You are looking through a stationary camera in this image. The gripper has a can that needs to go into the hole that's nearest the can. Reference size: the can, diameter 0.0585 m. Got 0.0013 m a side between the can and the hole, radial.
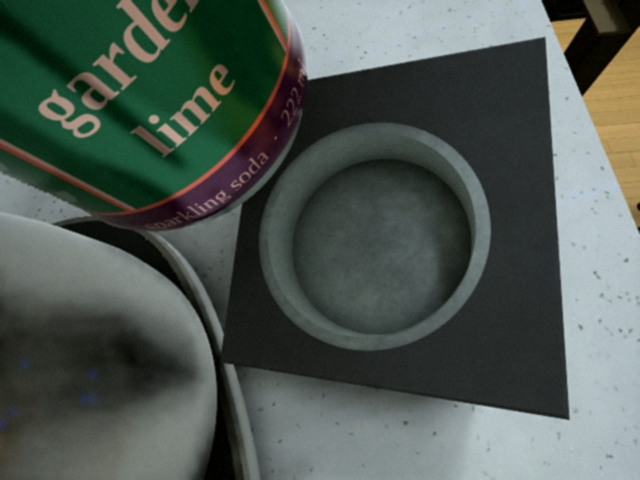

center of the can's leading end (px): (202, 125)
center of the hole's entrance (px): (360, 228)
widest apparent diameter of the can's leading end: 223 px
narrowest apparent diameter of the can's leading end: 154 px
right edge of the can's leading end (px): (306, 103)
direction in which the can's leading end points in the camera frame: [0.31, 0.30, 0.90]
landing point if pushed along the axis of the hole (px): (275, 183)
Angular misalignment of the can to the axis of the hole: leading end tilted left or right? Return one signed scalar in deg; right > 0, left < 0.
-2
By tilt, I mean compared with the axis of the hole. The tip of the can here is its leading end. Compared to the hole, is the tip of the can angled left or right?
Left.
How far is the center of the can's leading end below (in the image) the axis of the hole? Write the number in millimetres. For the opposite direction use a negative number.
-18.4
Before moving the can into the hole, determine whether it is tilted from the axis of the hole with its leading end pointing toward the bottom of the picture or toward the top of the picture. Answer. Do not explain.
down
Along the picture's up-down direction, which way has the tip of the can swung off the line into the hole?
Downward
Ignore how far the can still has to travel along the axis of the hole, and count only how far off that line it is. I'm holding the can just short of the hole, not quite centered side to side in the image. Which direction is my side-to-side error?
Leftward.
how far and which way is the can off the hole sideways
28.6 mm left
